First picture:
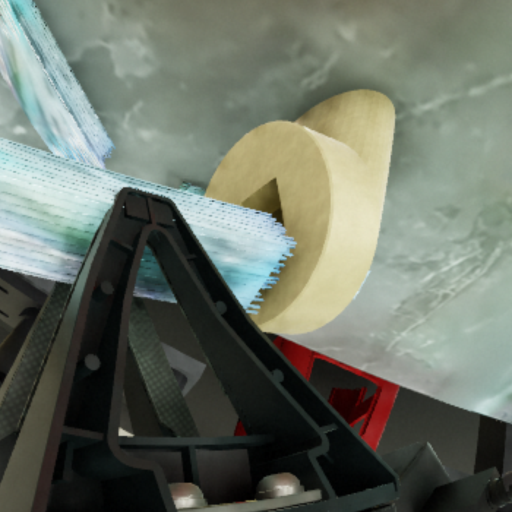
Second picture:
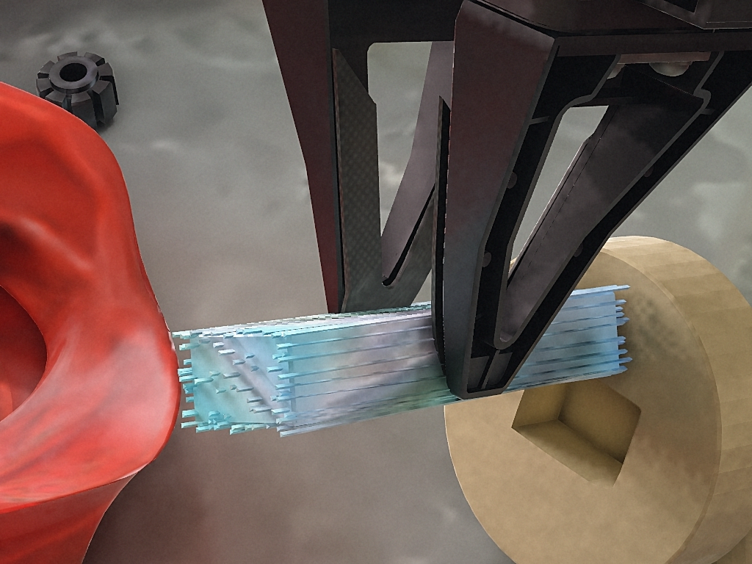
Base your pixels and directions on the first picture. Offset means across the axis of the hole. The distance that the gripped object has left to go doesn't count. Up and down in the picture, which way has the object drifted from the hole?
Down
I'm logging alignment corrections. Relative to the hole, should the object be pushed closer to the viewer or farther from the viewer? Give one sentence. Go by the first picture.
It should be pushed farther from the viewer.
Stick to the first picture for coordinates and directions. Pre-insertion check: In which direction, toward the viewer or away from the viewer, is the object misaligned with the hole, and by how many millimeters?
Toward the viewer, 13.4 mm
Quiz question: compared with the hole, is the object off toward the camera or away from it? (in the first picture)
Toward it
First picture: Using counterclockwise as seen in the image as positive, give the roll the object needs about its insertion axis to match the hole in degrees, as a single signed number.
-29
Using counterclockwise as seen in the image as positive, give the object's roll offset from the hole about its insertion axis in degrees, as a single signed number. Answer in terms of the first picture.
29
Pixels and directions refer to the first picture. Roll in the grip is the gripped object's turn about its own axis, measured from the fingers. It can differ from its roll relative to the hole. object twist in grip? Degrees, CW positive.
-24°
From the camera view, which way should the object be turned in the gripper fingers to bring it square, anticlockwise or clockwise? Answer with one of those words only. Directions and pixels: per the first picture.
clockwise
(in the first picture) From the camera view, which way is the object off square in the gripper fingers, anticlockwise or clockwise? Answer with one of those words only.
anticlockwise
